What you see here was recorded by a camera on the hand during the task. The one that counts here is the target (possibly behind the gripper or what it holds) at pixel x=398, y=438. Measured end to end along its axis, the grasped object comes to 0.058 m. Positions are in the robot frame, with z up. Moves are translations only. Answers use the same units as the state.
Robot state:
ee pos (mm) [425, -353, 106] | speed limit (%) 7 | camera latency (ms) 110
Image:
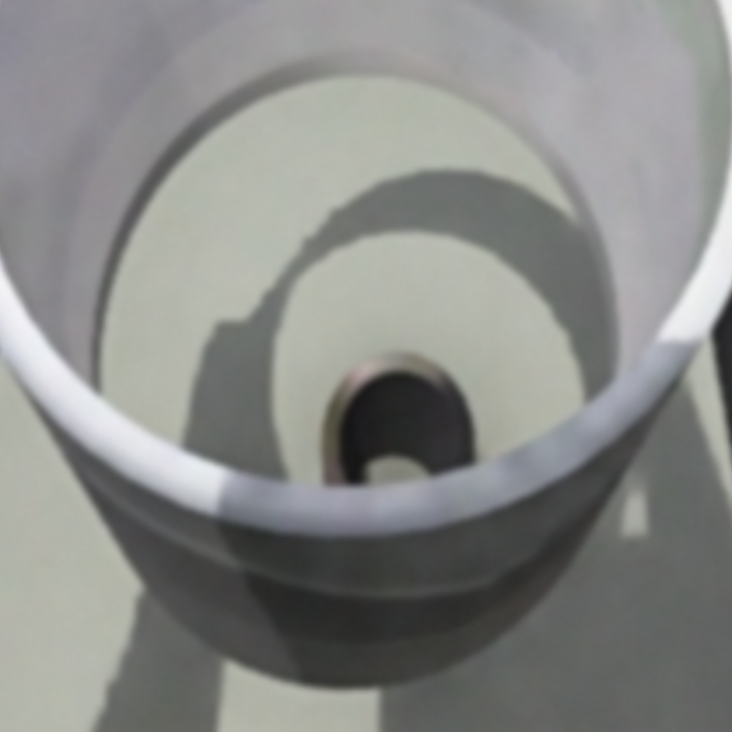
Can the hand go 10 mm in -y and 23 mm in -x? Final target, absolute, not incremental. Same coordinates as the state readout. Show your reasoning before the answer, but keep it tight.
Now at [425, -353, 106]
Move by [-23, -10, 0]
x: 425 - 23 = 402
y: -353 - 10 = -363
z: 106 + 0 = 106
Final answer: [402, -363, 106]
